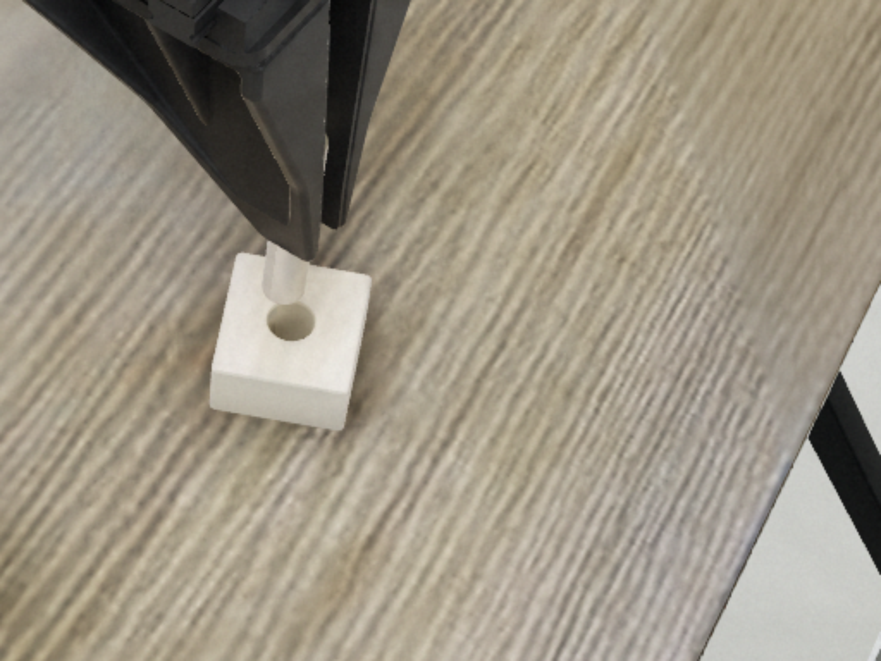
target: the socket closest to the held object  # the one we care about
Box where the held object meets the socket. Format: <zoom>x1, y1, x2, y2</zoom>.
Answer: <zoom>200, 220, 380, 400</zoom>
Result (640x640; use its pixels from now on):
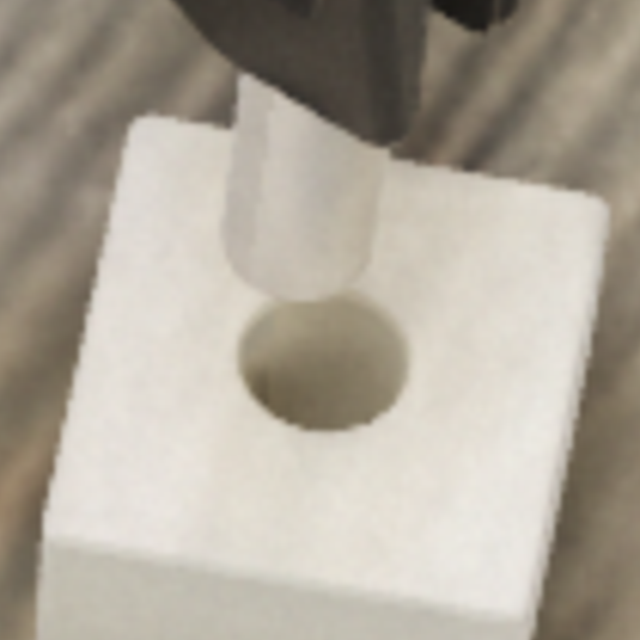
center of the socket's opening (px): (324, 355)
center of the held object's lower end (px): (296, 243)
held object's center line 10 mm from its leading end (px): (309, 142)
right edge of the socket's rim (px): (409, 364)
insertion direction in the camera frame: [-0.11, 0.56, 0.82]
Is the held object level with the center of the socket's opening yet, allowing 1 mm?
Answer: no
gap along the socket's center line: 8 mm
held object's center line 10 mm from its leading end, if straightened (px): (307, 140)
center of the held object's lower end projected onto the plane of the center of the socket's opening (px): (289, 322)
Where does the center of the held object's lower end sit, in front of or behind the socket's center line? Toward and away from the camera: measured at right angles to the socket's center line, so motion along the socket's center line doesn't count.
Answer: behind
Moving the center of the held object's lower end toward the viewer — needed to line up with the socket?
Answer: yes
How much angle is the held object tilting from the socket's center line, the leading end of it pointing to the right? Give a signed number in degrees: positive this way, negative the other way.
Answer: -1
